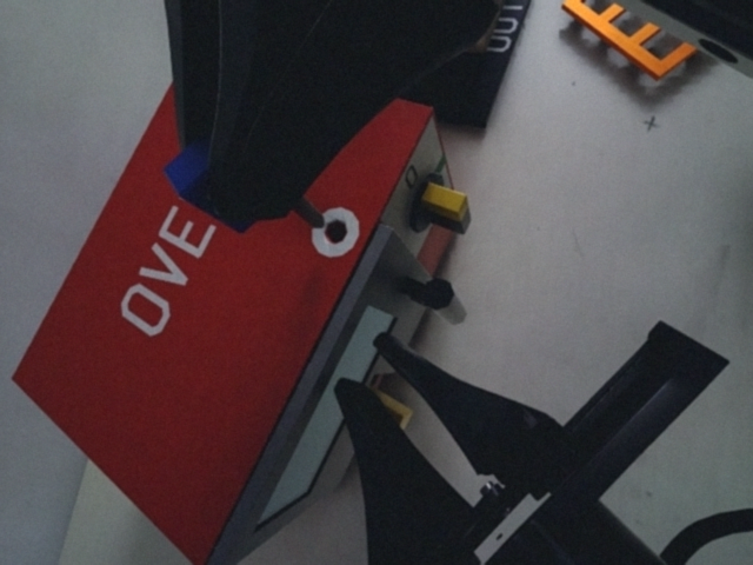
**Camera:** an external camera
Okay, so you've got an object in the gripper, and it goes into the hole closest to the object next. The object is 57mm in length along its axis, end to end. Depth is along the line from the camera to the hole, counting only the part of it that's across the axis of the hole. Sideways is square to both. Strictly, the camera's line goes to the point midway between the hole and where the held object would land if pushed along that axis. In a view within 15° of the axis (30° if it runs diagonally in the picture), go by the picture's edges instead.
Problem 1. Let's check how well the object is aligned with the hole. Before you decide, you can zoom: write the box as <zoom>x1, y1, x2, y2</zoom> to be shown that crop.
<zoom>280, 170, 400, 290</zoom>
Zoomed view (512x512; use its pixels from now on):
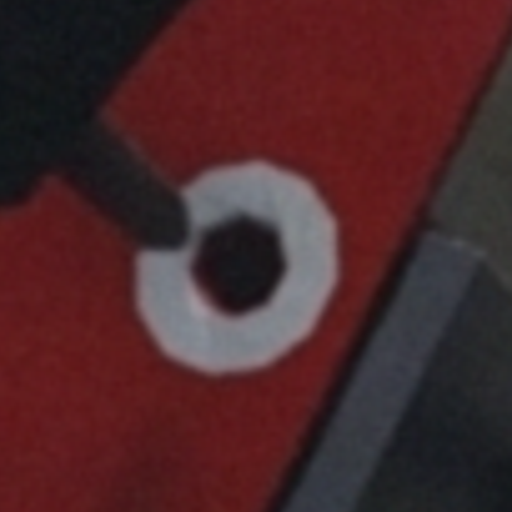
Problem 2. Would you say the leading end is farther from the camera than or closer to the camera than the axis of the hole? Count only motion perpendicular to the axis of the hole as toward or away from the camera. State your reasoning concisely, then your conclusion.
Leading end at [179, 240], hole at [235, 267]
Gap along the axis ≈ 6.8 mm
Pushed straight in, it lands at [211, 265]
Its miss has a component of 19.6 px farther from the camera
Scale that way ≈ 9.37 px/mm
Offset = 19.6 / 9.37 = 2.1 mm
Final answer: Farther
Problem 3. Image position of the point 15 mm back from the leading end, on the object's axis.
[103, 167]
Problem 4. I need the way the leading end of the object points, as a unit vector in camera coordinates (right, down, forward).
[0.27, 0.24, 0.93]
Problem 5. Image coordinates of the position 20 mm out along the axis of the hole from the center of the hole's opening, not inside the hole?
[134, 186]
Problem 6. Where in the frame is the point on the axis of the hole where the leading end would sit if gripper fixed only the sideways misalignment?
[203, 241]
